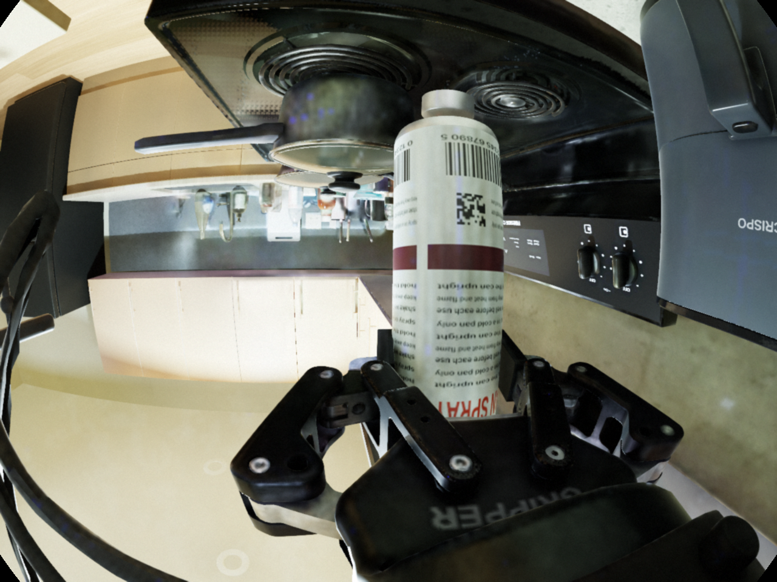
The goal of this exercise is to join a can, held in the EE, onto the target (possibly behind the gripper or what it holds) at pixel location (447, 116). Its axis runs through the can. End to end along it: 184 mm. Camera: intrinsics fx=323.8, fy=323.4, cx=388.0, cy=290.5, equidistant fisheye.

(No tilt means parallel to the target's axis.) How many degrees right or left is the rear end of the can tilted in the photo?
3° right.

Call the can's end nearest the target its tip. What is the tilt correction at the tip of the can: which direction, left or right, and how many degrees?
Right, 3°

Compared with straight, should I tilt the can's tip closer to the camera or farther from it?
Closer to the camera.

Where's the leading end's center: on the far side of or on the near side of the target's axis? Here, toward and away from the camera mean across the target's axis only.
far side

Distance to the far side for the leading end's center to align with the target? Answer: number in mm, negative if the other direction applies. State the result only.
-8.4

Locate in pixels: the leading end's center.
(446, 138)

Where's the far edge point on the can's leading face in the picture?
(446, 156)

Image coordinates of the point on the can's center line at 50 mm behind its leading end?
(448, 232)

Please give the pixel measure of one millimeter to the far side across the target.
0.7

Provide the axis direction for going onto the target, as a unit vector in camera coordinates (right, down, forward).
[0.04, -0.98, -0.20]

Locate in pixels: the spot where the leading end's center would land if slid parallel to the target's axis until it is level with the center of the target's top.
(446, 122)
